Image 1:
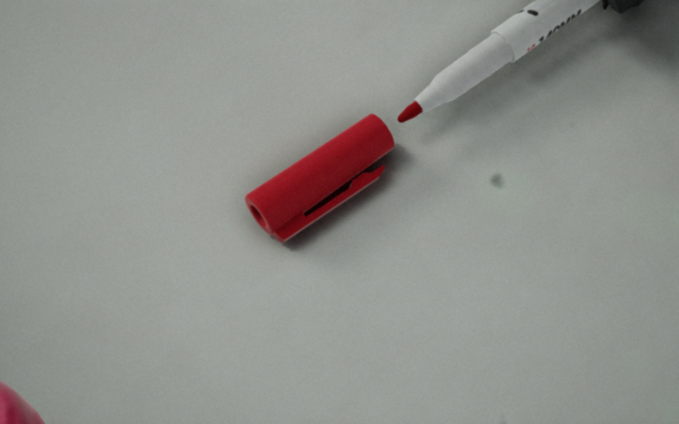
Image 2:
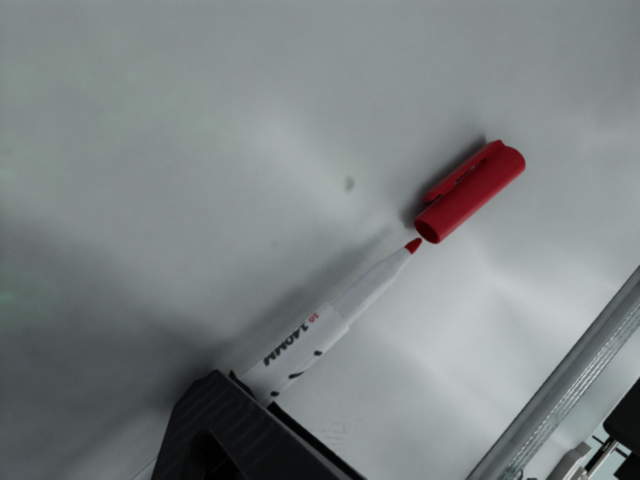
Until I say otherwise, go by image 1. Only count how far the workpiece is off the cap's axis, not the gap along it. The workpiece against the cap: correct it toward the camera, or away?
away

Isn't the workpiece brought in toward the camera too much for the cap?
Yes

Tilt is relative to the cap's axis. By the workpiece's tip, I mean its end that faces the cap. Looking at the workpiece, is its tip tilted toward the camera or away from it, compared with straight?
away
